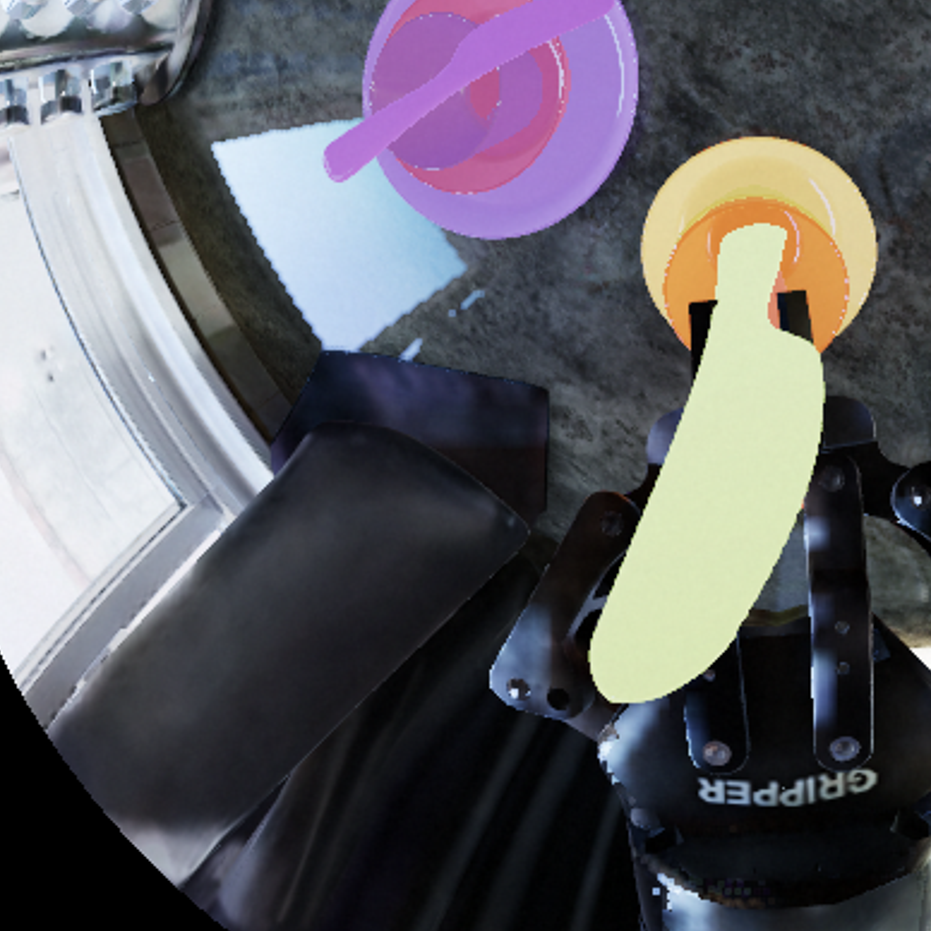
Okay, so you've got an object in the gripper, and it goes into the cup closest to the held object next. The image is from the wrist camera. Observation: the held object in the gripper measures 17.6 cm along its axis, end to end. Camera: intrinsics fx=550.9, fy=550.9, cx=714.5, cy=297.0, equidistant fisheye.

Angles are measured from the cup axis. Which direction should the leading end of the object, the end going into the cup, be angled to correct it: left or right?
left

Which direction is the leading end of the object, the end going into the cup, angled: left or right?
right

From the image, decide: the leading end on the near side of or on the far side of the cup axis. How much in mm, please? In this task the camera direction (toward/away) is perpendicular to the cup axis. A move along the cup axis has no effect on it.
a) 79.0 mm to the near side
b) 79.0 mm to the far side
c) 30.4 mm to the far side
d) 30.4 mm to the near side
d

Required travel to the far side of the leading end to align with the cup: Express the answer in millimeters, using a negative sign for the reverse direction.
30.4
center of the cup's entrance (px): [756, 294]
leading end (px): [756, 228]
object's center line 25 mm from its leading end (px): [753, 245]
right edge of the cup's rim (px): [845, 289]
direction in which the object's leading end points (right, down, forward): [0.11, -0.34, 0.93]
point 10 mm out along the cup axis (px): [756, 303]
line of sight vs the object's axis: 13°

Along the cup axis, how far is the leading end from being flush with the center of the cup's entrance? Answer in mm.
Unclear at this size: roughly 0 to 22 mm. A closer look would settle it.
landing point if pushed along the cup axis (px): [755, 221]
